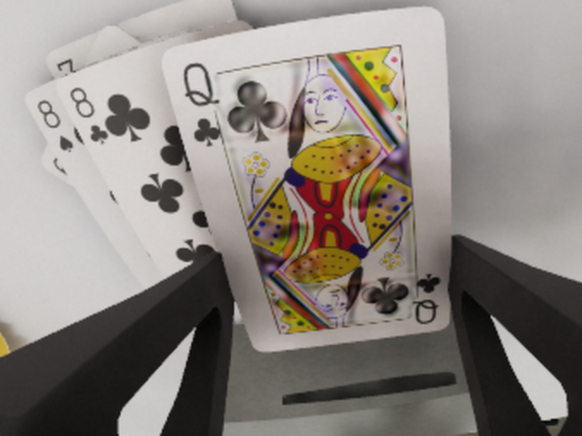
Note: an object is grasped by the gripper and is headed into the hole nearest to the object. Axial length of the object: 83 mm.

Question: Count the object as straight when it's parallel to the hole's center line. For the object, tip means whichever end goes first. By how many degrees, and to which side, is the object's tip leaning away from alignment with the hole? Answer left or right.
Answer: 4.1 degrees, left
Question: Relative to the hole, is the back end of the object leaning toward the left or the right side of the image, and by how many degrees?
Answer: Toward the right side, 4.1 degrees
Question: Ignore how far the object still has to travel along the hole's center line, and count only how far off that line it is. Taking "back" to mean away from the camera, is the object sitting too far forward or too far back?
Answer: too far forward
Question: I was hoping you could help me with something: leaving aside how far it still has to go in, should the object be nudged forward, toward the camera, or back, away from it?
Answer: back
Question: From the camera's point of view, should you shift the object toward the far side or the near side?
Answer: The far side
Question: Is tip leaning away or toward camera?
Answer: toward
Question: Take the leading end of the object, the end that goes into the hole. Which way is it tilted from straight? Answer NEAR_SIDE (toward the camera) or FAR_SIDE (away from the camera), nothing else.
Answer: NEAR_SIDE
